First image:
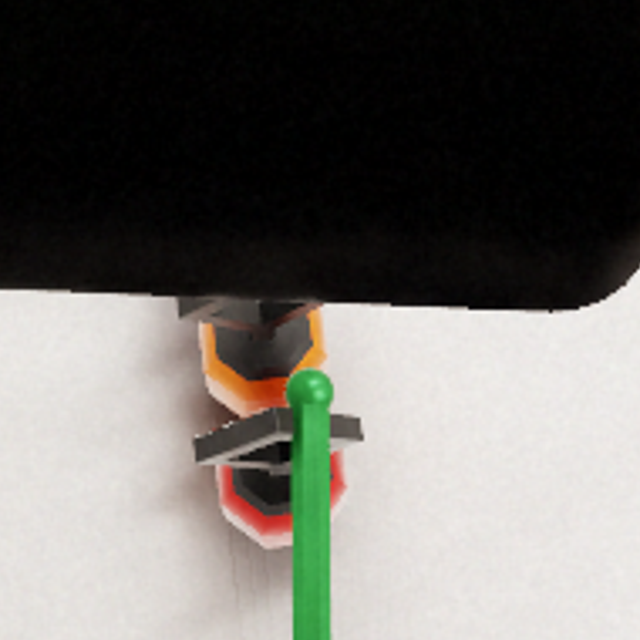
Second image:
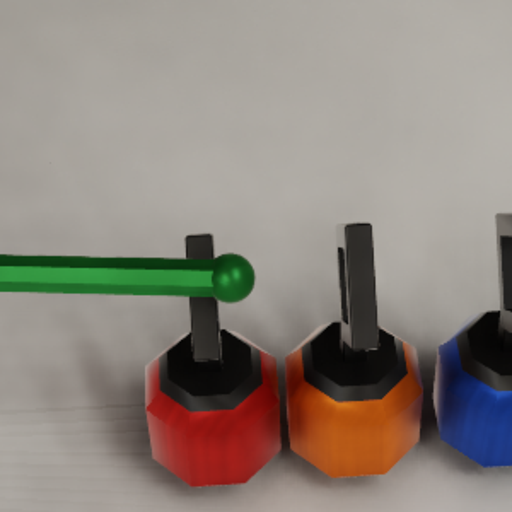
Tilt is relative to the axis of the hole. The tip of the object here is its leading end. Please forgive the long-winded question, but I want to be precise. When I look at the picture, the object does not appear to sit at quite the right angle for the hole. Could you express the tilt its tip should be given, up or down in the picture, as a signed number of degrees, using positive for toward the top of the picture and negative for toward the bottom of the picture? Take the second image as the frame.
+5°

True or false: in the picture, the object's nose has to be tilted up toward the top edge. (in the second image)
True

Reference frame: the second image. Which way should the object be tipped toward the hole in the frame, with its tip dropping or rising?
rising

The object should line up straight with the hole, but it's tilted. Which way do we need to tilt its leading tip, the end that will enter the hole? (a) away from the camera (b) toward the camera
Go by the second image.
a

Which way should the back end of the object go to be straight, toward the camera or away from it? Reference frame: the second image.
Toward the camera, by 6°.

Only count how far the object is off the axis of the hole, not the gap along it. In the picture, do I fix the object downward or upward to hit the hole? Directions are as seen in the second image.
Fix it downward in the picture.

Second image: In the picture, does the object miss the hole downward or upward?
It misses upward in the picture.

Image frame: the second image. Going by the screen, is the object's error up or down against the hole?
The error is up on the screen.

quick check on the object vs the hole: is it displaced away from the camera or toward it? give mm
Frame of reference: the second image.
toward the camera, 8.0 mm

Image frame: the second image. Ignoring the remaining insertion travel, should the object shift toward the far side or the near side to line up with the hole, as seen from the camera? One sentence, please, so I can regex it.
It should shift toward the far side.

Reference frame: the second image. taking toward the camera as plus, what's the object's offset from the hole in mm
+8.0 mm
